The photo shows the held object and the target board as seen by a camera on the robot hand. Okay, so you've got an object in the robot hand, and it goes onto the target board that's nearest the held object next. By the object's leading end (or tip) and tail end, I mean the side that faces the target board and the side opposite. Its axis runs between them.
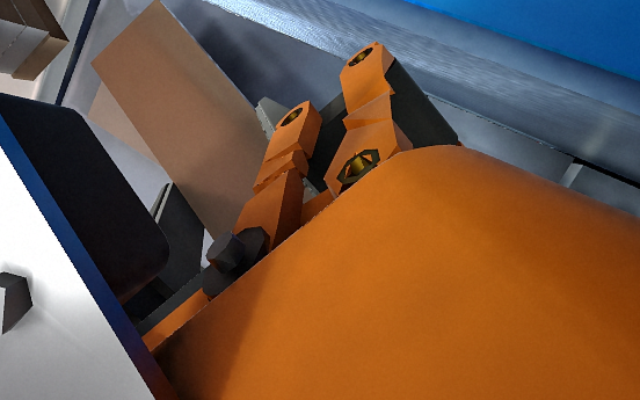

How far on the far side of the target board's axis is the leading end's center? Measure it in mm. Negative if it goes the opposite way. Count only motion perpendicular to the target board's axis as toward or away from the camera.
-10.2
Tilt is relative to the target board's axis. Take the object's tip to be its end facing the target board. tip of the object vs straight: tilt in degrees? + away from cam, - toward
+6.3°
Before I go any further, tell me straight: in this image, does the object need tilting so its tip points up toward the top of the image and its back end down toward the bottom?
Yes
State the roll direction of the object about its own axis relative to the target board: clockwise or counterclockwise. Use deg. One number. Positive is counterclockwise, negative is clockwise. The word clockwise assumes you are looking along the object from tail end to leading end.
-19.9
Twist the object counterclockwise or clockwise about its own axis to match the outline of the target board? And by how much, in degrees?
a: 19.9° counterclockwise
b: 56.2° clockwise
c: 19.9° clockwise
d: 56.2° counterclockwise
a
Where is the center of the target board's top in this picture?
x=229, y=159
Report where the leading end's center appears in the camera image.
x=245, y=175
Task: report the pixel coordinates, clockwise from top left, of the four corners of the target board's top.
x=116, y=44, x=436, y=218, x=379, y=310, x=85, y=118
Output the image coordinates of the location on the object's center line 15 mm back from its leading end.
x=235, y=174
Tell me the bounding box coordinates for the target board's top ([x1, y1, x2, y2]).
[85, 44, 436, 310]
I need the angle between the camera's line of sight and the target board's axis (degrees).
22.3°
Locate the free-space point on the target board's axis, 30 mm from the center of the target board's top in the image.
x=202, y=165
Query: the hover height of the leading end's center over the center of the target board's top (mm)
13.3 mm
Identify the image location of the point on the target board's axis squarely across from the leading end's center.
x=219, y=161
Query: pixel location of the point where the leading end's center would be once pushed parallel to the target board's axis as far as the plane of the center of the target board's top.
x=254, y=172
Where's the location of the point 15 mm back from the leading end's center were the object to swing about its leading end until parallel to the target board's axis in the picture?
x=233, y=180
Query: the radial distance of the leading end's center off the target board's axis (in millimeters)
13.8 mm
